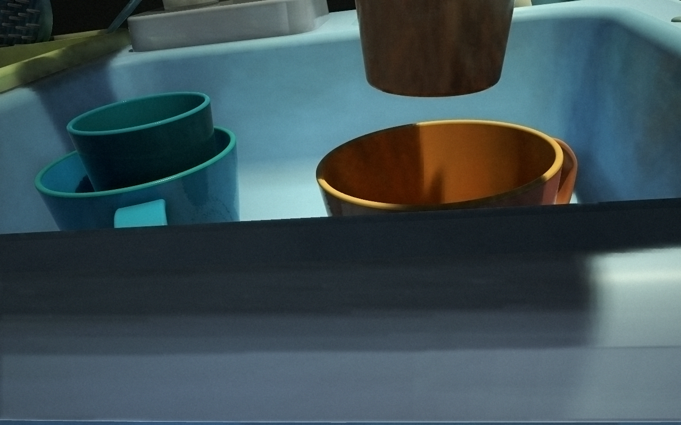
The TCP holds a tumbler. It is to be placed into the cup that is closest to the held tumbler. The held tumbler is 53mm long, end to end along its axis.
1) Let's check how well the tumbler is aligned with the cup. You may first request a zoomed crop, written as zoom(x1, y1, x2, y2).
zoom(220, 0, 630, 410)
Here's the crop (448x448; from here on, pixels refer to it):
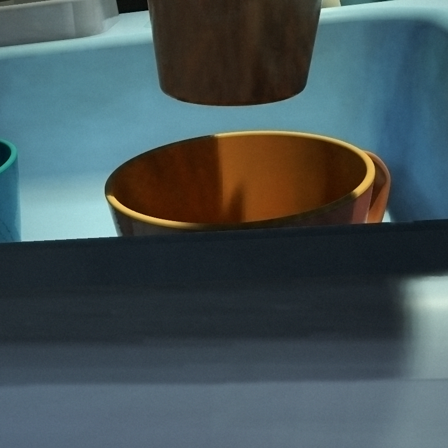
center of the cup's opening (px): (234, 170)
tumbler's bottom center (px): (231, 88)
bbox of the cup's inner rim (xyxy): [111, 132, 366, 223]
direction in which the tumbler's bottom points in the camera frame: [0.05, 0.89, 0.45]
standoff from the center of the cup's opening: 18.2 mm
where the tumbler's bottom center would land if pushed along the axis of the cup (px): (237, 169)
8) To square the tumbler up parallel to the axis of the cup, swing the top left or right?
left
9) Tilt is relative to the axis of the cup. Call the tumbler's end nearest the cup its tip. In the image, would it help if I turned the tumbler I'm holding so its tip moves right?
Yes
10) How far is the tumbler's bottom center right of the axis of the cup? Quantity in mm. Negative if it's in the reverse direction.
0.6
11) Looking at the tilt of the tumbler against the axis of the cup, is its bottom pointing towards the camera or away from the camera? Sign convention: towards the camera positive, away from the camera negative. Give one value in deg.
-1
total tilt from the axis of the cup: 5 degrees
